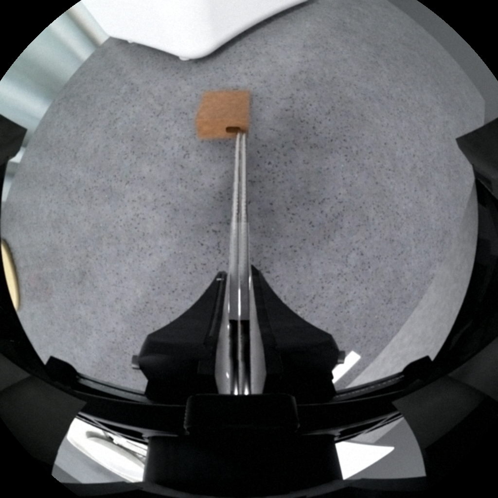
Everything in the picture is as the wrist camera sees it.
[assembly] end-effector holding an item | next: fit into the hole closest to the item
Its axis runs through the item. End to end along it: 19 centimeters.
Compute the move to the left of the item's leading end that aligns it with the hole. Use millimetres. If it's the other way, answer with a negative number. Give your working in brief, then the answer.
Leading end at [241, 130], hole at [233, 129]
Gap along the axis ≈ 1.6 mm
Pushed straight in, it lands at [241, 129]
Its miss has a component of 8.5 px to the right
Scale that way ≈ 1.27 px/mm
Offset = 8.5 / 1.27 = 6.7 mm
=> 6.7

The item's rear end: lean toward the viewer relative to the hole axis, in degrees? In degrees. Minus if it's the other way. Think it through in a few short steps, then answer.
Leading end at [241, 130]
50 mm back along its center line: [240, 185]
If it were straight, that would be at [239, 179]
The difference has a component of 6.8 px away from the viewer
At about 0.91 px/mm, that's 6.8 / 0.91 = 7.5 mm
Its rear end leans asin(7.5 / 50) = 9° that way, so its leading end points toward the viewer
=> -9

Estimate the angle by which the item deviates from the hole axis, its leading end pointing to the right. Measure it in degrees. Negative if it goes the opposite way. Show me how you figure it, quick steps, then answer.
Leading end at [241, 130]
50 mm back along its center line: [240, 185]
If it were straight, that would be at [239, 179]
The difference has a component of 1.9 px to the right
At about 1.52 px/mm, that's 1.9 / 1.52 = 1.2 mm
Its rear end leans asin(1.2 / 50) = 1° that way, so its leading end points to the left
=> -1
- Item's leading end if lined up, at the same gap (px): [233, 131]
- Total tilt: 9°
